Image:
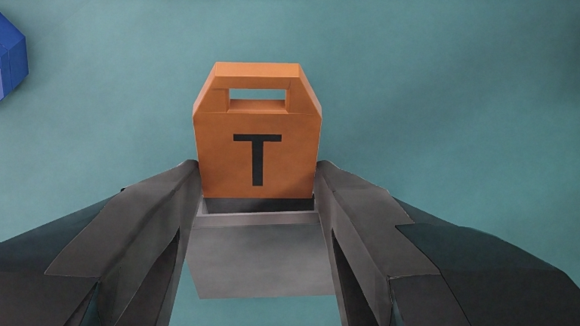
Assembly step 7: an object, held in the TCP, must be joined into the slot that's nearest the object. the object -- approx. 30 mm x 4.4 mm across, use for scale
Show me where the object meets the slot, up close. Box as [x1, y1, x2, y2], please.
[150, 40, 400, 290]
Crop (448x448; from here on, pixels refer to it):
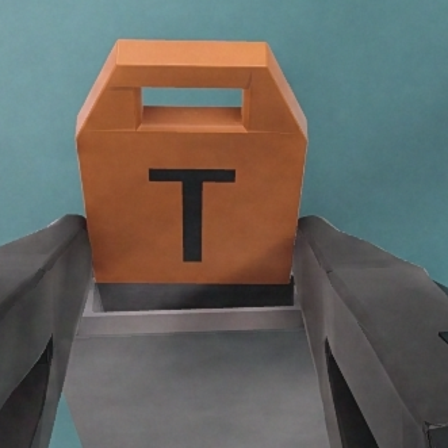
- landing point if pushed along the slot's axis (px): [193, 280]
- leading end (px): [192, 272]
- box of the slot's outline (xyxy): [92, 274, 295, 312]

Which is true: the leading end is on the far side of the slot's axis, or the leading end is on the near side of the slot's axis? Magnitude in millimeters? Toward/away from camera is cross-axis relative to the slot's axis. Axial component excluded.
2.4 mm to the far side

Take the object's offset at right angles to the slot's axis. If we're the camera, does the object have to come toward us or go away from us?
toward us

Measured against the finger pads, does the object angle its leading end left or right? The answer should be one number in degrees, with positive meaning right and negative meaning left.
0
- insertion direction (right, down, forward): [0.03, 0.60, 0.80]

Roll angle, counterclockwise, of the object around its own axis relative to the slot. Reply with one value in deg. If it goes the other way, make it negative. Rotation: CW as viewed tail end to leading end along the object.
0
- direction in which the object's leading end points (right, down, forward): [-0.04, 0.59, 0.81]

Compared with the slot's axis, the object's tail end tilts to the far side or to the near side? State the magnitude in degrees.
1° to the near side

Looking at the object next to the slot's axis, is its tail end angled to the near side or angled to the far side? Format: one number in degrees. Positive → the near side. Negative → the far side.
1
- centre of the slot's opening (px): [193, 293]

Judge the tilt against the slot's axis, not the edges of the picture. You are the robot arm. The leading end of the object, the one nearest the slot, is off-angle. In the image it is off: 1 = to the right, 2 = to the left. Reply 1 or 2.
2

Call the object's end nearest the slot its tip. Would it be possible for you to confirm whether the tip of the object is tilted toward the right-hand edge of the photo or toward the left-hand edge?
It is tilted toward the left-hand edge.
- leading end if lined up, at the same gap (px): [192, 285]
